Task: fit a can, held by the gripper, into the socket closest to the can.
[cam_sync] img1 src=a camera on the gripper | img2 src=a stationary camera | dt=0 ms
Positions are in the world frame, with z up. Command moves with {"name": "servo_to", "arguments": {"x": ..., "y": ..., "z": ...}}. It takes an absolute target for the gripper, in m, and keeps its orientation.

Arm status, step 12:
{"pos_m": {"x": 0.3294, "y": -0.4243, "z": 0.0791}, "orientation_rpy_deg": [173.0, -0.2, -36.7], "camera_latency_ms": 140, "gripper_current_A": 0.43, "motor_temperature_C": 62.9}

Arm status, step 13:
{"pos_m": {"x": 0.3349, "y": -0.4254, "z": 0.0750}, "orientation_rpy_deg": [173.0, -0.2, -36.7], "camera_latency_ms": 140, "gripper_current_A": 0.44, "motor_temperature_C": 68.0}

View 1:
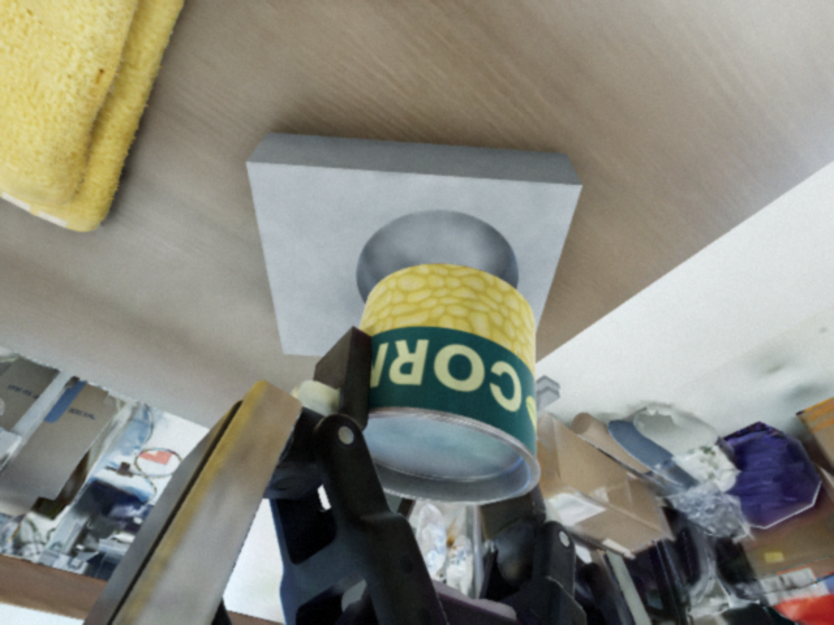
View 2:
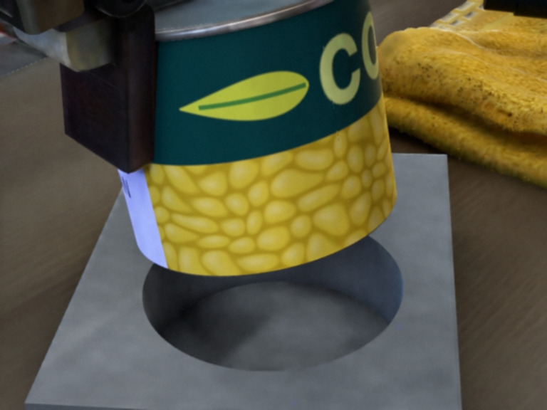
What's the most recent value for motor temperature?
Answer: 68.0 C
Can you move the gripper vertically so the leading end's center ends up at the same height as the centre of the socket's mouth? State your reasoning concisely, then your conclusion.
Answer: Now at {"x": 0.3349, "y": -0.4254, "z": 0.0750}
Move by {"x": 0.0000, "y": 0.0000, "z": -0.0253}
x: 0.3349 + 0.0000 = 0.3349
y: -0.4254 + 0.0000 = -0.4254
z: 0.0750 - 0.0253 = 0.0497
So: {"name": "servo_to", "arguments": {"x": 0.3349, "y": -0.4254, "z": 0.0497}}
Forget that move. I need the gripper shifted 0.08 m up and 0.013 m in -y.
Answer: {"name": "servo_to", "arguments": {"x": 0.3349, "y": -0.4384, "z": 0.1550}}
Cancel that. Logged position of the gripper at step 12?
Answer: {"x": 0.3294, "y": -0.4243, "z": 0.0791}
